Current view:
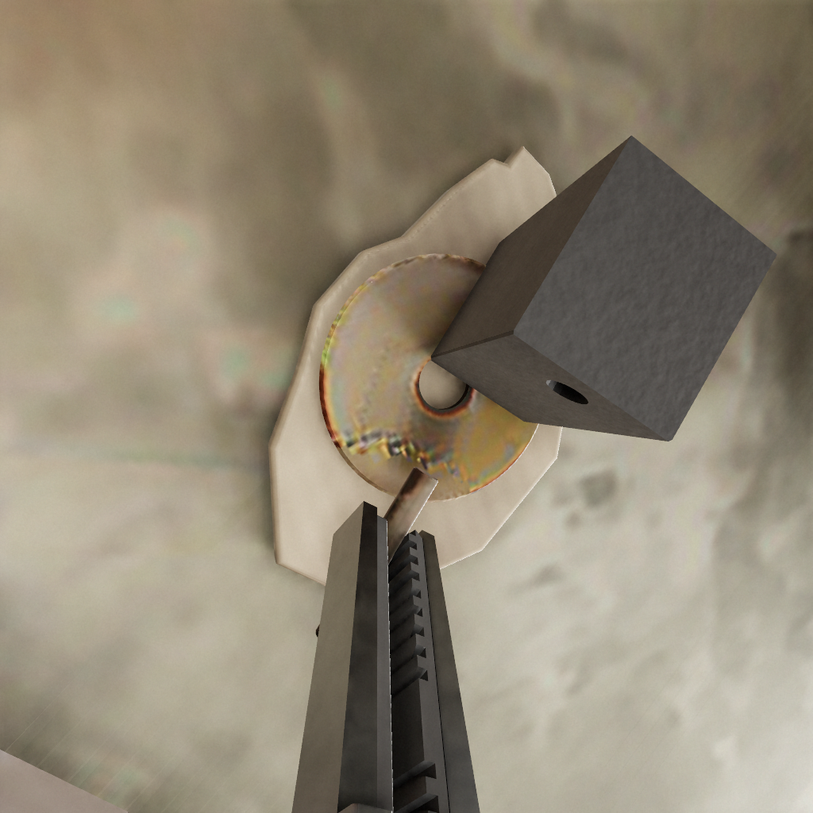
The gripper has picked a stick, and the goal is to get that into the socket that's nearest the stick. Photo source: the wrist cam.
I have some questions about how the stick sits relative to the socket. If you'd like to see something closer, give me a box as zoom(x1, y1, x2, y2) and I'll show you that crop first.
zoom(330, 290, 630, 590)
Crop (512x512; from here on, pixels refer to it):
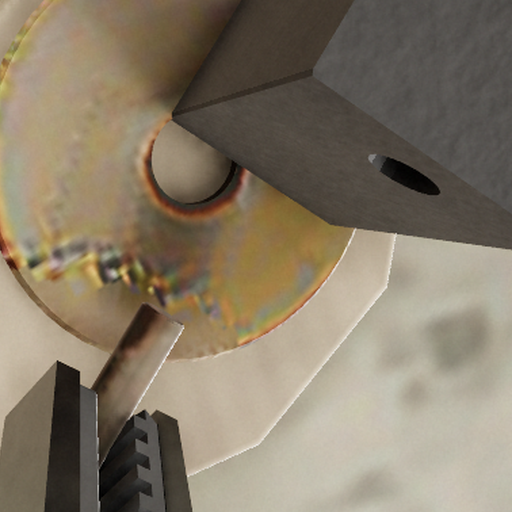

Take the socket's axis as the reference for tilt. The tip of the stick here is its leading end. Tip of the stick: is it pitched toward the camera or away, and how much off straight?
Toward, 5°

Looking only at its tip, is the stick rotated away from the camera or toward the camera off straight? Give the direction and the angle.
Toward the camera, 5°

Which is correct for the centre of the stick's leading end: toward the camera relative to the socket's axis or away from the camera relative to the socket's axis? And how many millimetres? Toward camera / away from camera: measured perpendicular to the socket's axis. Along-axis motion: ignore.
Away, 16.4 mm

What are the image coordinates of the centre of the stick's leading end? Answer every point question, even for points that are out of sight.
(164, 313)

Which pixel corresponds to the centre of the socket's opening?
(403, 174)

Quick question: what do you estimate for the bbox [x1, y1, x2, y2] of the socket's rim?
[368, 154, 439, 195]

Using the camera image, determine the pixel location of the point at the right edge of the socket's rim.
(439, 194)

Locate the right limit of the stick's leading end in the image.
(185, 326)

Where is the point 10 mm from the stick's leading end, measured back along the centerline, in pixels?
(124, 378)

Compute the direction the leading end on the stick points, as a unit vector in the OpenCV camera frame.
[0.51, -0.86, -0.01]

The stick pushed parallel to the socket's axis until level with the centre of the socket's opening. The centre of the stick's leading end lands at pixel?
(270, 137)
